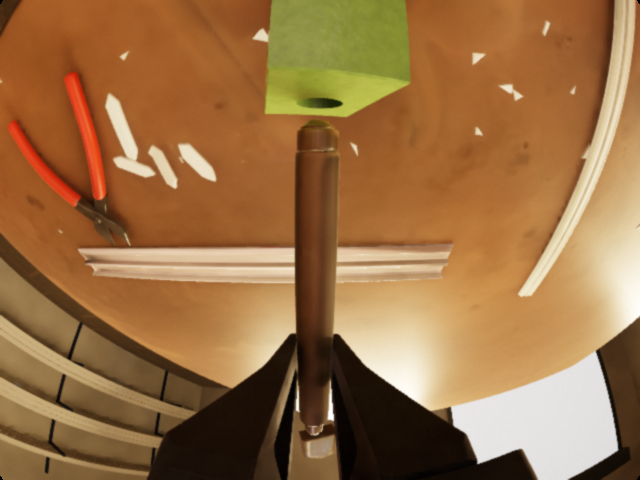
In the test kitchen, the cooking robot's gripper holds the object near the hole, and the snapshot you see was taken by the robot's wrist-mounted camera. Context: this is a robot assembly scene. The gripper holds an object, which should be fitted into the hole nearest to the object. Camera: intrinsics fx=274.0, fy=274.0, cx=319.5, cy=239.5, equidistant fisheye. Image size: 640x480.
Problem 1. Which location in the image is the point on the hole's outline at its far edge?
(319, 108)

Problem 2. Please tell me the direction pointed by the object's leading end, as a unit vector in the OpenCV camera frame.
[0.02, -0.96, -0.28]

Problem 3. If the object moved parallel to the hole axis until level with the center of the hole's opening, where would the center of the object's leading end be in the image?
(318, 100)

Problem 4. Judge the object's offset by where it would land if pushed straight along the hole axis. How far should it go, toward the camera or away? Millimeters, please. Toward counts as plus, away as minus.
-4.6 mm

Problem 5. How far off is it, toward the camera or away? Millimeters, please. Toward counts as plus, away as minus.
+4.6 mm

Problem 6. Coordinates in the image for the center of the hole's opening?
(319, 103)

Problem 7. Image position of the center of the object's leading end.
(318, 121)

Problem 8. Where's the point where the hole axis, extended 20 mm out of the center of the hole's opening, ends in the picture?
(318, 161)

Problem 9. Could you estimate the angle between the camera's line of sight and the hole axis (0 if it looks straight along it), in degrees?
76

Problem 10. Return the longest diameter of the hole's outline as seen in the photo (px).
47

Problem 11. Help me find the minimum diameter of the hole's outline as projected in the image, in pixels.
11

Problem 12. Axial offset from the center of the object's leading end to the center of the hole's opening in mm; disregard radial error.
7.0 mm

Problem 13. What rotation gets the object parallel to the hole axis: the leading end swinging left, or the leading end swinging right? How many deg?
0°

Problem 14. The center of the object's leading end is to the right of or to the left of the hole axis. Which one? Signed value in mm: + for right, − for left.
-0.4

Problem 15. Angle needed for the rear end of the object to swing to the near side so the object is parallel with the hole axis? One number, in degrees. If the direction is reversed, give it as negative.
+1

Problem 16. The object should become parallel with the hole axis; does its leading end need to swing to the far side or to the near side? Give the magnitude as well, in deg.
1° to the far side
